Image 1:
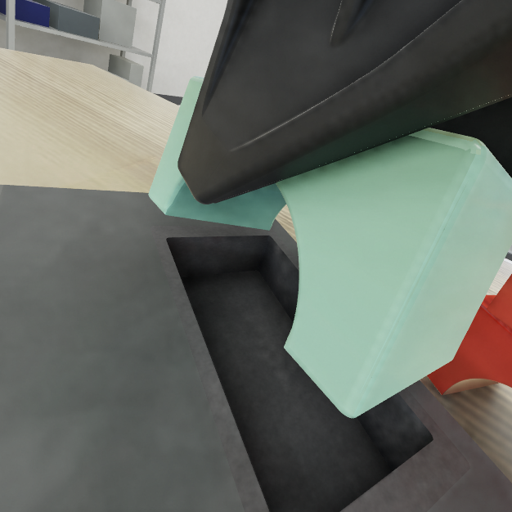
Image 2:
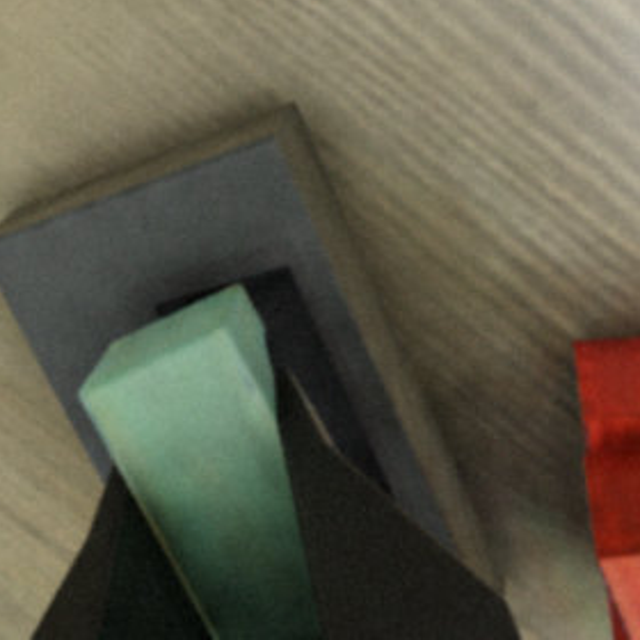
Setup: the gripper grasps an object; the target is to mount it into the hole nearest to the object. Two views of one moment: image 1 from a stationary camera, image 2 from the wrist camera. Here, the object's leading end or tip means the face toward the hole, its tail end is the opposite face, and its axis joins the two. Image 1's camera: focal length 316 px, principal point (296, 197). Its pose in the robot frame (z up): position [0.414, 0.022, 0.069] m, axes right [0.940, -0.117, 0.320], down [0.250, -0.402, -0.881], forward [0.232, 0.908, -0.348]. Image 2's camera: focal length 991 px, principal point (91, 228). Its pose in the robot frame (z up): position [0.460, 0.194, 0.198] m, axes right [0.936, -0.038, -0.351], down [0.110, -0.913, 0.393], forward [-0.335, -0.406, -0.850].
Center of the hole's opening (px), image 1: (274, 318)
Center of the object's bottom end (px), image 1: (273, 265)
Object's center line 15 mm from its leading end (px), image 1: (303, 194)
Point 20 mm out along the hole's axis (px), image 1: (305, 238)
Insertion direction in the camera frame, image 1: [-0.32, 0.88, 0.35]
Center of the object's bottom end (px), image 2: (246, 443)
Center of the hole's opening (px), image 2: (278, 411)
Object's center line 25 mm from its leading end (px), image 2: (231, 501)
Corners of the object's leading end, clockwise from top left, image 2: (111, 342), (240, 280), (385, 547), (251, 596)
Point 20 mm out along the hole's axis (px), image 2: (258, 468)
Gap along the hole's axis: 12.8 mm
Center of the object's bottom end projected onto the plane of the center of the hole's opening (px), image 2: (259, 408)
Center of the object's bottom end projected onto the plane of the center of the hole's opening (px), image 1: (255, 315)
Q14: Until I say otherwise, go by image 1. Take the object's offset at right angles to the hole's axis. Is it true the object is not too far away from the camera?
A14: Yes
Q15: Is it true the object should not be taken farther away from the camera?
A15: No
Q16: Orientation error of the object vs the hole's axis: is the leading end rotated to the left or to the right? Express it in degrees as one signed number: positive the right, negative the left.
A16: -2
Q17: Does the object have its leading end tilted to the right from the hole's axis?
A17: No
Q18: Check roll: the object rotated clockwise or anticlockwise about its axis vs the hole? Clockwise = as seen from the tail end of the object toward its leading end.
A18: Anticlockwise
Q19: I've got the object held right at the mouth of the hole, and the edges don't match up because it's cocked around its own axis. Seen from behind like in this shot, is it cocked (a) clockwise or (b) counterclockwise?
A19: b
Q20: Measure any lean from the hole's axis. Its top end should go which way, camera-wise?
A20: Toward the camera.
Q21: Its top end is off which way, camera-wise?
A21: Away from the camera.
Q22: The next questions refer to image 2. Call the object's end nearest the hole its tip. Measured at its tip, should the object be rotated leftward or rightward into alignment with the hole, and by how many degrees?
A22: Rightward, 3°
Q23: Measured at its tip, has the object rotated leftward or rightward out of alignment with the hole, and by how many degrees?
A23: Leftward, 3°
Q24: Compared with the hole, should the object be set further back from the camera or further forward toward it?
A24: Further forward
